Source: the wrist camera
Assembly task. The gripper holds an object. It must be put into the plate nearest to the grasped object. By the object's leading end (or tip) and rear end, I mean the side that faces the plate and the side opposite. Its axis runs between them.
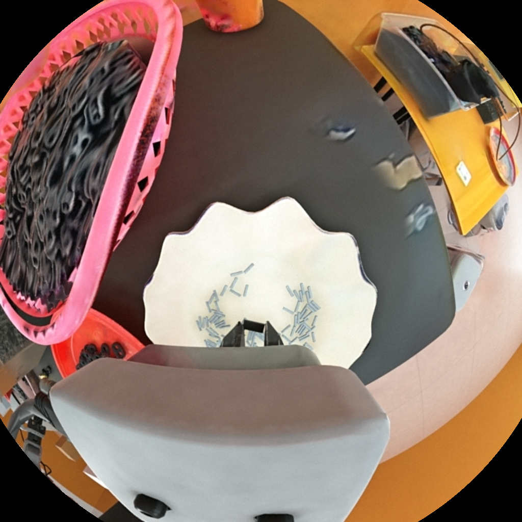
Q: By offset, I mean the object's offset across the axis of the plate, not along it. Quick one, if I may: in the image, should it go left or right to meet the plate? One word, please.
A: right
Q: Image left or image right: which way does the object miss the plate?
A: Image left
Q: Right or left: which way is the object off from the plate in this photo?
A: It's off to the left.
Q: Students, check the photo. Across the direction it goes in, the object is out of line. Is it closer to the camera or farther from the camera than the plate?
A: Closer
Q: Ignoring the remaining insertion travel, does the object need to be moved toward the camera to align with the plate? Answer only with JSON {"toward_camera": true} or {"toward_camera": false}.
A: {"toward_camera": false}
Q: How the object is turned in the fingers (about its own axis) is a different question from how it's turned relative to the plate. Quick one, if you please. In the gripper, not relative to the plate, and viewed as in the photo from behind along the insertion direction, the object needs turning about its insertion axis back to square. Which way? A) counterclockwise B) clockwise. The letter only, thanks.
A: A
